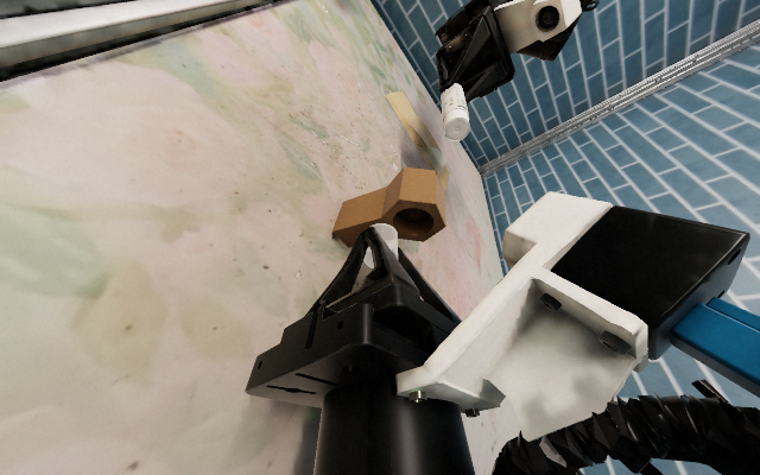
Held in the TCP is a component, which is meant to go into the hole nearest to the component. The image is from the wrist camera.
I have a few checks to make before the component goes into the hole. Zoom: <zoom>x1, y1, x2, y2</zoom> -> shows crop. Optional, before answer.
<zoom>320, 150, 500, 330</zoom>
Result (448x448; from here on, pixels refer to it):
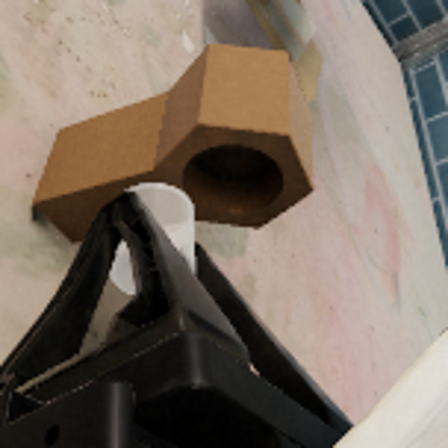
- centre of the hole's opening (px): (232, 181)
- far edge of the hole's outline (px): (225, 213)
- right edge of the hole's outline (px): (282, 188)
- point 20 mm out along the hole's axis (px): (228, 232)
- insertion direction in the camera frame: [0.15, -0.77, 0.62]
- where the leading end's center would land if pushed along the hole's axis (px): (156, 195)

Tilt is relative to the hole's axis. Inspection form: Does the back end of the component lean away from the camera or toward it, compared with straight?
The back end leans 6° toward the camera.

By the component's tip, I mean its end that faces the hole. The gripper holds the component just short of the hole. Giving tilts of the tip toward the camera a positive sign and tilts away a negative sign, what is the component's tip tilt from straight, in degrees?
-6°

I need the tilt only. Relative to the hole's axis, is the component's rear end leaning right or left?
right

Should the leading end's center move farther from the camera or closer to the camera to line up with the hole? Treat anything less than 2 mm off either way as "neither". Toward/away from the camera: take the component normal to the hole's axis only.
closer
